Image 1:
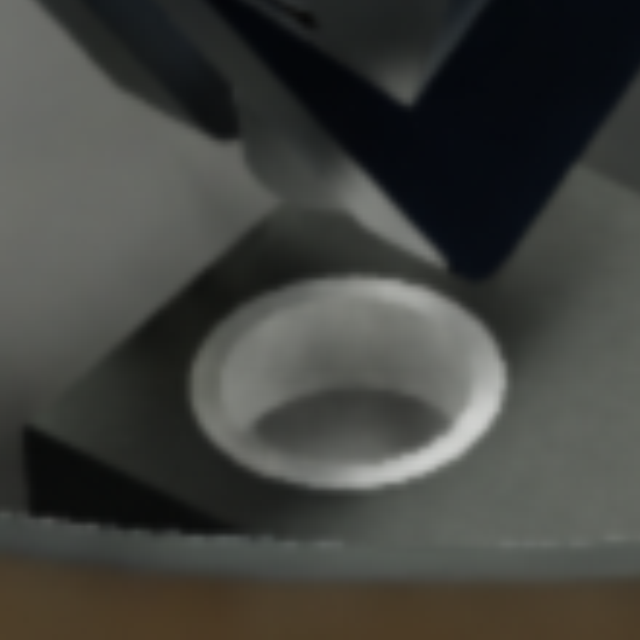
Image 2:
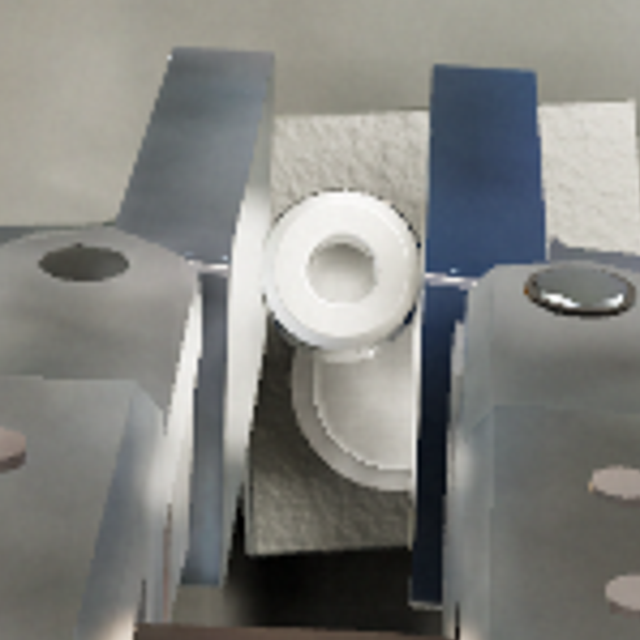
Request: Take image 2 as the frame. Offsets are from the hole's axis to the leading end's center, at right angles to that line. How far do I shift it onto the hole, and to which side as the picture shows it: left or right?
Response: 5 mm to the right
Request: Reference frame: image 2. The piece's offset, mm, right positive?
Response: -5 mm
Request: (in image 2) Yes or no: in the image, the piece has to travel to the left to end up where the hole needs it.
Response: No
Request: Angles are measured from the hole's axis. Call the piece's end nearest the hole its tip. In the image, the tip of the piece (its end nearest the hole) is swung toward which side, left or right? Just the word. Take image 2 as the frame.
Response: right
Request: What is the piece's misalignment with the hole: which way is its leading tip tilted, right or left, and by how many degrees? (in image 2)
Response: Right, 4 degrees
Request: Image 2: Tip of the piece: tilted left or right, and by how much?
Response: Right by 4°
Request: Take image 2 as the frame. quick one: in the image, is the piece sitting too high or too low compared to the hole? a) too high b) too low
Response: a
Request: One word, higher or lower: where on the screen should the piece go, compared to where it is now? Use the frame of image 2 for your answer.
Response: lower
